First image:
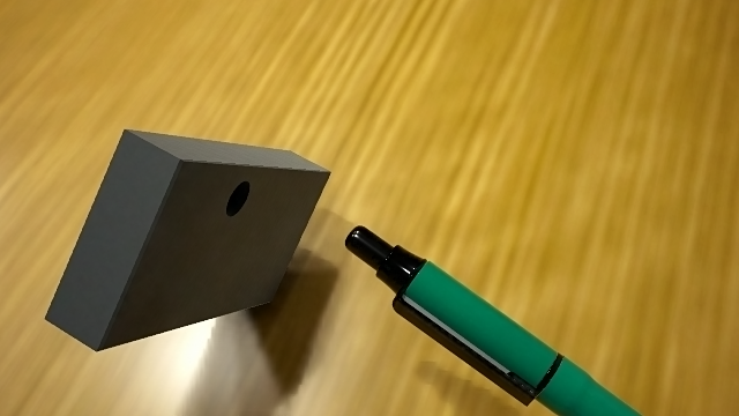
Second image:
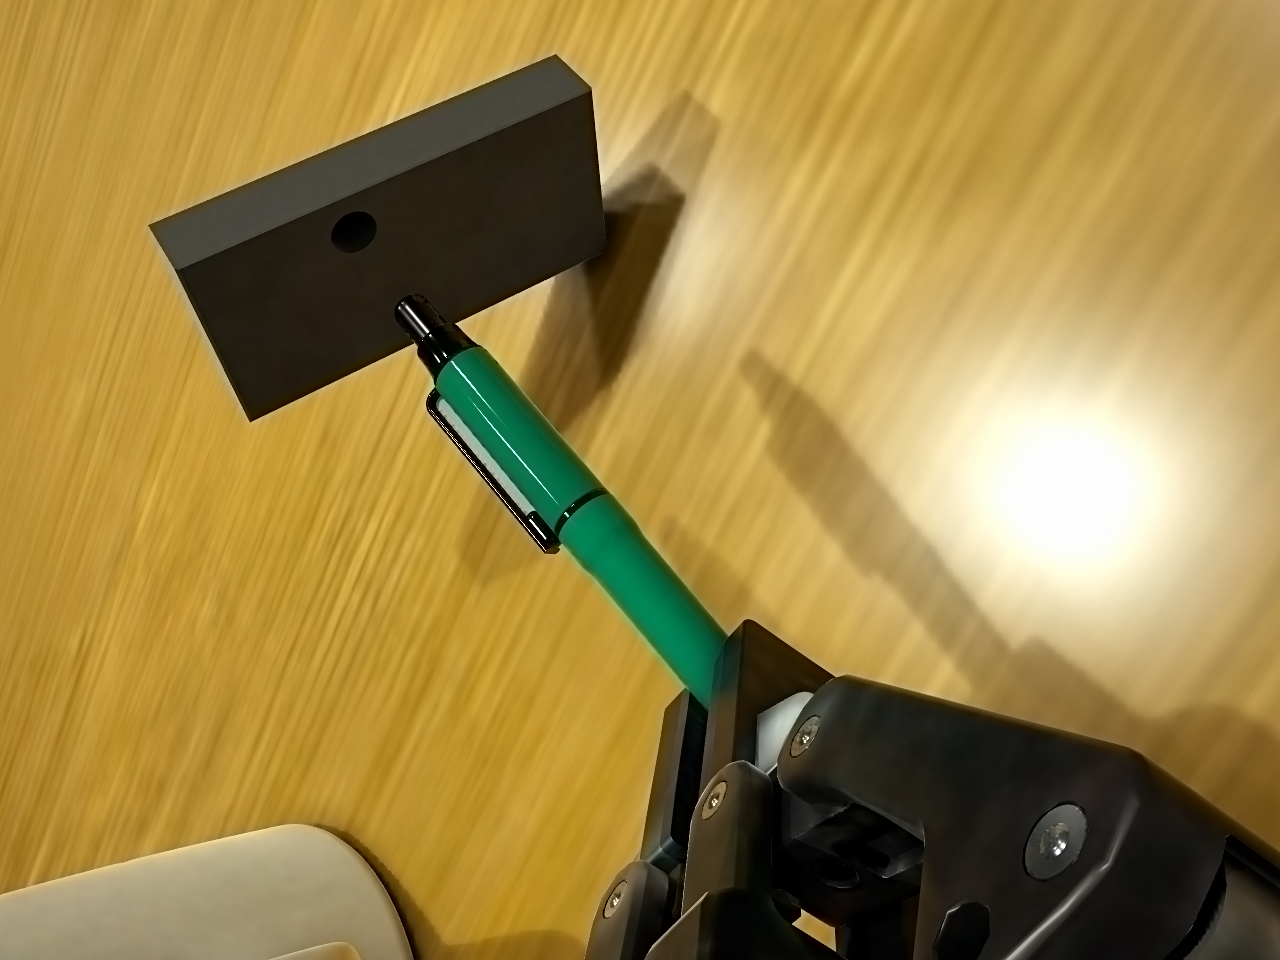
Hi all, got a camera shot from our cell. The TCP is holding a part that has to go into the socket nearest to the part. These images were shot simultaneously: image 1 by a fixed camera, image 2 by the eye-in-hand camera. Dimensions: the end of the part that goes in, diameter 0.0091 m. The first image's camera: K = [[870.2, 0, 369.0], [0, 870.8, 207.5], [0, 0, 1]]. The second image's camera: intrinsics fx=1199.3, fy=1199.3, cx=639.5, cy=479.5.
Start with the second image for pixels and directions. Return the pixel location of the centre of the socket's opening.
(354, 232)
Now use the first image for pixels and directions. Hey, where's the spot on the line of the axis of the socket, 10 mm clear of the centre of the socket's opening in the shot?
(272, 217)
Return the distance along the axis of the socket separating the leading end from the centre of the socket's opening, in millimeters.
29.8 mm
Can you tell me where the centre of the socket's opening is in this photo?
(238, 198)
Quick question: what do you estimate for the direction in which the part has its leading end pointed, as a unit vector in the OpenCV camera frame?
[-0.81, -0.57, 0.15]
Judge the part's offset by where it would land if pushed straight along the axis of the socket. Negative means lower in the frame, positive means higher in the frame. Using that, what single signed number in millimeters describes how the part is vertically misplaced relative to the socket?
+5.3 mm
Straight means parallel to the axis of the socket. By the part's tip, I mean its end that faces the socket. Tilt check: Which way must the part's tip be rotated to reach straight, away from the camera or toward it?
The tip must be rotated 7° away from the camera.
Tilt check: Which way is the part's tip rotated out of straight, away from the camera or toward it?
The tip is rotated 7° toward the camera.
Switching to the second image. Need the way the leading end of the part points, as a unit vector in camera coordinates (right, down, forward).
[-0.62, -0.70, 0.36]
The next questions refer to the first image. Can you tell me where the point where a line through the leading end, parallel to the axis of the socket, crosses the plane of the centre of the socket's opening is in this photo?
(244, 177)
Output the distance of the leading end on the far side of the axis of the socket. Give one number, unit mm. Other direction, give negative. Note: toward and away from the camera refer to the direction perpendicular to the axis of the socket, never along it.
-3.0
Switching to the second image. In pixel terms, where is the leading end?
(406, 303)
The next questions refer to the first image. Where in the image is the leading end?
(350, 233)
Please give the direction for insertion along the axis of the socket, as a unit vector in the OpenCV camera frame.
[-0.86, -0.45, 0.26]
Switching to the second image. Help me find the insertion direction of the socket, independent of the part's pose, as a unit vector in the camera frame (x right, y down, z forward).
[-0.54, -0.66, 0.52]
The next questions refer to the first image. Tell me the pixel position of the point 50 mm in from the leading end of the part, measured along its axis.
(530, 363)
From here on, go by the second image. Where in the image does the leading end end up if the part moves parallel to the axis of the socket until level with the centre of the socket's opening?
(338, 214)
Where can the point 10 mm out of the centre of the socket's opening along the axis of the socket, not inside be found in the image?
(375, 261)
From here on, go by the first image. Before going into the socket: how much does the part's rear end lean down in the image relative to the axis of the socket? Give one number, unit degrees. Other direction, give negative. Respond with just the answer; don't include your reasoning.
8
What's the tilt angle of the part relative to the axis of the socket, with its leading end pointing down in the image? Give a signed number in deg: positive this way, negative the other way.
-8
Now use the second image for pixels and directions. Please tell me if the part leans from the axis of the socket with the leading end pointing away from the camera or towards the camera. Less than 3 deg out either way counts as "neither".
Towards
